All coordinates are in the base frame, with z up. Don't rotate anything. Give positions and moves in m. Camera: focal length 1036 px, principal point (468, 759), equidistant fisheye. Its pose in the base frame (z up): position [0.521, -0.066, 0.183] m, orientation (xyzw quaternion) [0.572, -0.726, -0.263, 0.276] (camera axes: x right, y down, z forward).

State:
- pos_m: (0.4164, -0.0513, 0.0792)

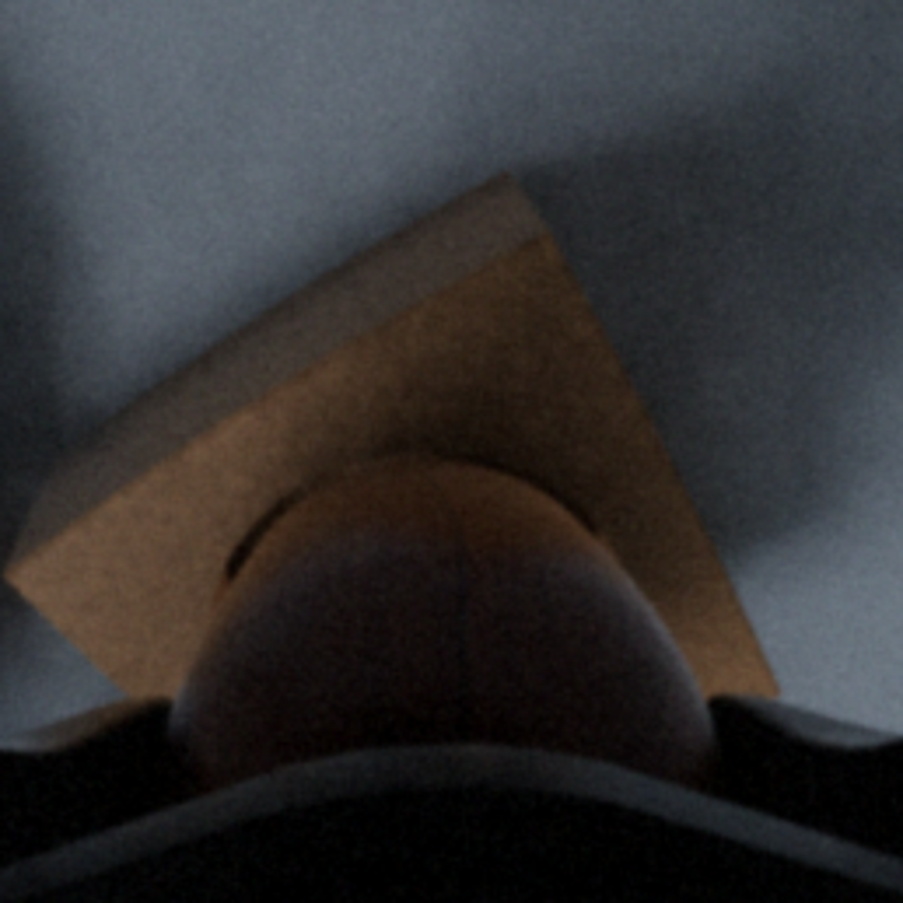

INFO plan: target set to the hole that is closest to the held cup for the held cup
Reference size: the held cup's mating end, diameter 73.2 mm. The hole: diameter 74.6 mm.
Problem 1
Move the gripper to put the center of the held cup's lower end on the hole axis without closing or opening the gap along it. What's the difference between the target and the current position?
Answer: (-0.0078, 0.0017, 0.0000)
